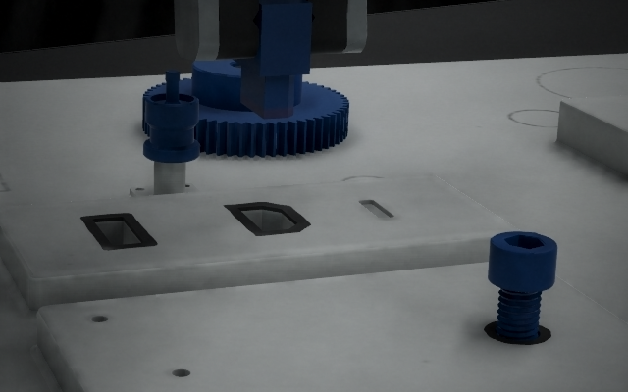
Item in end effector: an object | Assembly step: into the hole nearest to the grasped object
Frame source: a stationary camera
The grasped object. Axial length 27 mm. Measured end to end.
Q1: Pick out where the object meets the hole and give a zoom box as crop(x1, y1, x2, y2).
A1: crop(150, 0, 490, 340)
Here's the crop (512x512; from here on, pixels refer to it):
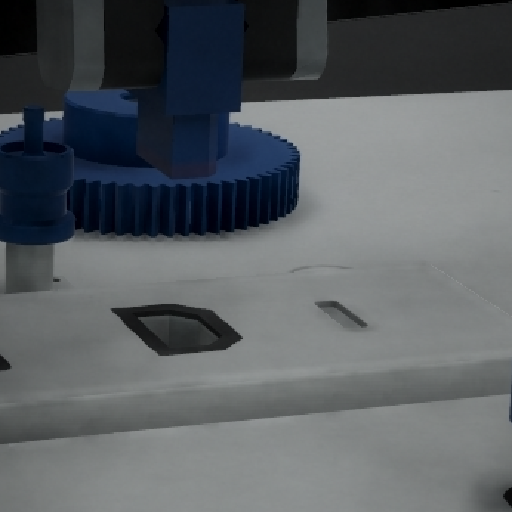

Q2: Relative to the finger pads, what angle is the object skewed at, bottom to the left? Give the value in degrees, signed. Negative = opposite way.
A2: 0

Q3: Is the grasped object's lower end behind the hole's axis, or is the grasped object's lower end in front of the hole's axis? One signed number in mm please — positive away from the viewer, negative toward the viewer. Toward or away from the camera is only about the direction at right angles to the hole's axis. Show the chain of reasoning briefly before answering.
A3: Bottom at [177, 165], hole at [180, 327]
Gap along the axis ≈ 25.4 mm
Pushed straight in, it lands at [173, 321]
Its miss has a component of 6.5 px away from the viewer
Scale that way ≈ 1.97 px/mm
Offset = 6.5 / 1.97 = 3.3 mm
Answer: +3.3
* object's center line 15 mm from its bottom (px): [180, 70]
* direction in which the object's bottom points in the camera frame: [-0.03, 0.96, 0.29]
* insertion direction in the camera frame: [-0.04, 0.95, 0.30]
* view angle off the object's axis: 76°
